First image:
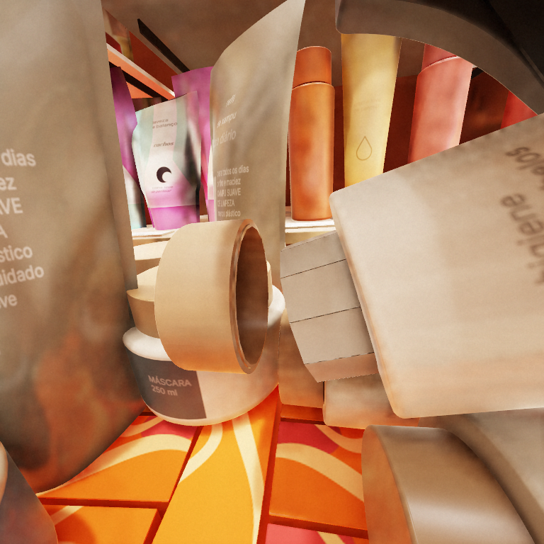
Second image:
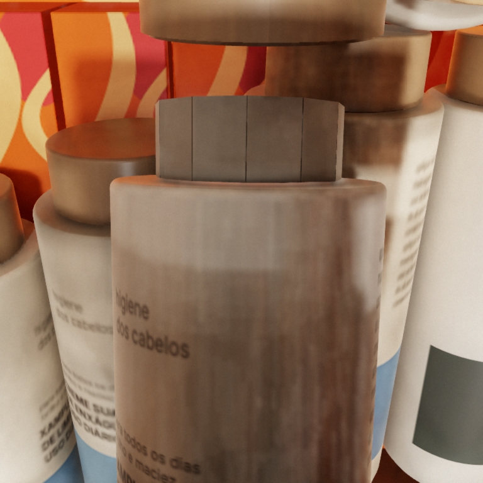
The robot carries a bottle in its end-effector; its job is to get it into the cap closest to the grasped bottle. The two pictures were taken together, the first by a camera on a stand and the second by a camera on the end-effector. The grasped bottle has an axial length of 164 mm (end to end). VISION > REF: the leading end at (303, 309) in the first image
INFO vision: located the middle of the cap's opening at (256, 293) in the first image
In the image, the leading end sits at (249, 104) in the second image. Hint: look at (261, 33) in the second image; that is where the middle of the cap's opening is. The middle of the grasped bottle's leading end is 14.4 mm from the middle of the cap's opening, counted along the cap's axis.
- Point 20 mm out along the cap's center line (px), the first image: (322, 292)
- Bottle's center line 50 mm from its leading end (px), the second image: (245, 332)
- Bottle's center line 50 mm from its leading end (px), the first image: (505, 261)
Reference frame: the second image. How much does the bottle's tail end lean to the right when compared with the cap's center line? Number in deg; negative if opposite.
0
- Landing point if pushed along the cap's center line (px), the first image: (257, 309)
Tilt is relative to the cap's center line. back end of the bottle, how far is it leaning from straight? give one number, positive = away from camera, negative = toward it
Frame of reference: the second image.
-16°
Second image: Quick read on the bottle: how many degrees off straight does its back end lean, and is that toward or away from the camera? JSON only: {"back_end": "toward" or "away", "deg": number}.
{"back_end": "toward", "deg": 16}
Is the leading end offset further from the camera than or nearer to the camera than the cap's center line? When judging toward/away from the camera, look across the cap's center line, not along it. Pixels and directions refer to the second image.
Further
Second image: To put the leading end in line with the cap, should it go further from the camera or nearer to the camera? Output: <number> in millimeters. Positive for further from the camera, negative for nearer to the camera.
-4.3
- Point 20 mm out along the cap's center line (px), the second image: (259, 136)
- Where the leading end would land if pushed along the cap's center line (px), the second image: (250, 31)
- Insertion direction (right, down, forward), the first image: [-0.99, 0.03, 0.16]
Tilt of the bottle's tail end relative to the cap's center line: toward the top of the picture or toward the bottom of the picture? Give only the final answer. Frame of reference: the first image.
Up
